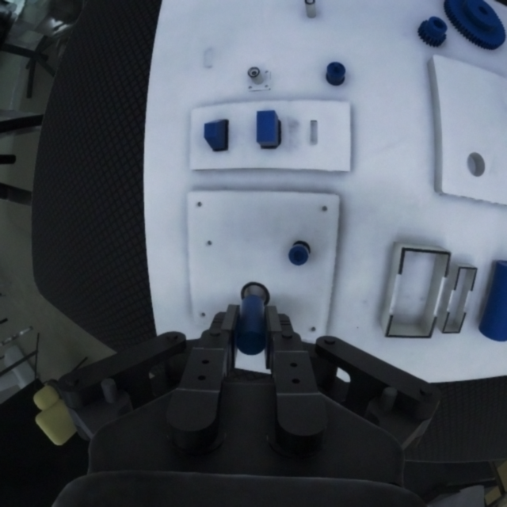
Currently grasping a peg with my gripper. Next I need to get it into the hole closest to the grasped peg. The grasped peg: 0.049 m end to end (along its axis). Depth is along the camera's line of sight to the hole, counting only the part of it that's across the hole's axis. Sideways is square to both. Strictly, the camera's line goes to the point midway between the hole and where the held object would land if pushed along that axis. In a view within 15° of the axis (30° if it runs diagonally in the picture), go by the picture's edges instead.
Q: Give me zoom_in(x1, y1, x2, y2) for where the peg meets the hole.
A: zoom_in(180, 260, 290, 370)
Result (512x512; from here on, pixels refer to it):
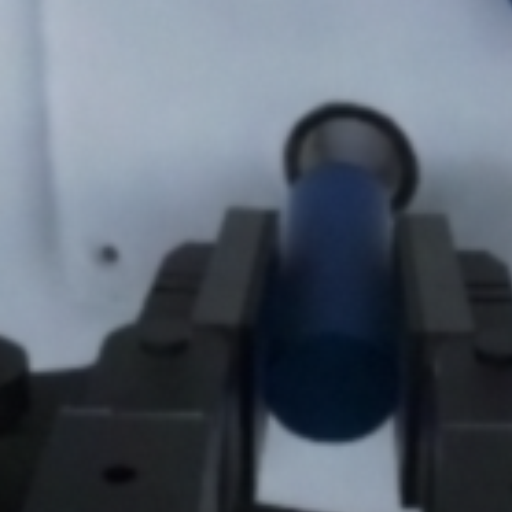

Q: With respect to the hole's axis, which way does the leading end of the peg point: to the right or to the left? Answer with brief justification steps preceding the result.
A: Leading end at (338, 207)
30 mm back along its center line: (334, 308)
If it were straight, that would be at (279, 302)
The difference has a component of 49.4 px to the right
At about 7.84 px/mm, that's 49.4 / 7.84 = 6.3 mm
Its tail end leans asin(6.3 / 30) = 12° that way, so its leading end points to the left
So: left
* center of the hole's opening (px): (349, 167)
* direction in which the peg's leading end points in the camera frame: [0.01, -0.25, 0.97]
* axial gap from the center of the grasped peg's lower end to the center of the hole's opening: 15.3 mm
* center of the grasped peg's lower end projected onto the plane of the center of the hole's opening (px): (361, 169)
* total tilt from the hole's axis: 14°
